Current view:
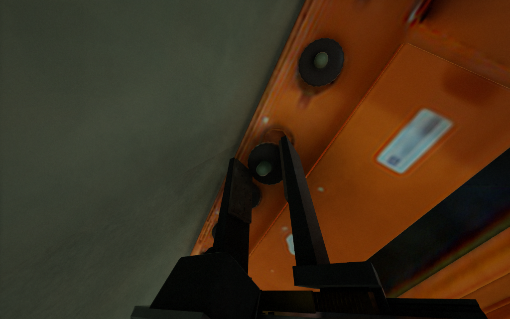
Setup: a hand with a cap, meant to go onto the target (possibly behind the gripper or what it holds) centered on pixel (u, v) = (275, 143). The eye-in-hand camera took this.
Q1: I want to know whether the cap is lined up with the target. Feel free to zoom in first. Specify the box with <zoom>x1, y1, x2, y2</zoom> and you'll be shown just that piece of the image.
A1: <zoom>230, 100, 330, 200</zoom>
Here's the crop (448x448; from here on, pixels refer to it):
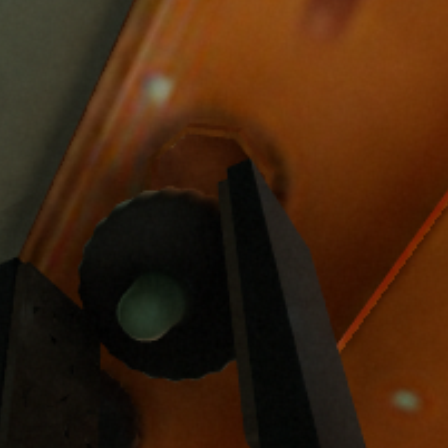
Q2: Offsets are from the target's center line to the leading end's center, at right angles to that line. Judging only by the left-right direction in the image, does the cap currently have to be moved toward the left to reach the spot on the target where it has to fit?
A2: Yes
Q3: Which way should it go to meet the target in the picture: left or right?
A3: Left
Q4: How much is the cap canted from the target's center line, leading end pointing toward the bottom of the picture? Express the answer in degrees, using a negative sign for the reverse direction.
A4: 3
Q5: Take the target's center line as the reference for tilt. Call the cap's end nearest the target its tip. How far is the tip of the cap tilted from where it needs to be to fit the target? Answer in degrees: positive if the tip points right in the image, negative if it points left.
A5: +2°
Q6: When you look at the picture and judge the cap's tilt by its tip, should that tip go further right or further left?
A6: The tip should go further left.
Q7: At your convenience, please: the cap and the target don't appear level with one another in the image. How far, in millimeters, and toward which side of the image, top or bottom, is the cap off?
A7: Toward the bottom, 9.2 mm
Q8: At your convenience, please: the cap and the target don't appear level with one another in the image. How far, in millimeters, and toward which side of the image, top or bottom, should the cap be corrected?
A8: Toward the top, 9.2 mm
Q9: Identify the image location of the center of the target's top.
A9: [204, 192]
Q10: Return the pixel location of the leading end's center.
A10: [178, 278]
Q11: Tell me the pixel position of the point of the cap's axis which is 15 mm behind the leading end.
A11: [155, 302]
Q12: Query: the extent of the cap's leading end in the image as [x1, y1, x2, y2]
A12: [92, 184, 274, 367]
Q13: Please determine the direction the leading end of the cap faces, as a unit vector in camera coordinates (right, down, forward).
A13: [0.35, -0.25, 0.90]
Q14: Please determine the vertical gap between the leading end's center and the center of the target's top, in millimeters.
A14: 33.2
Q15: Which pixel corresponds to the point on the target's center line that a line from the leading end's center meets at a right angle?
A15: [170, 231]
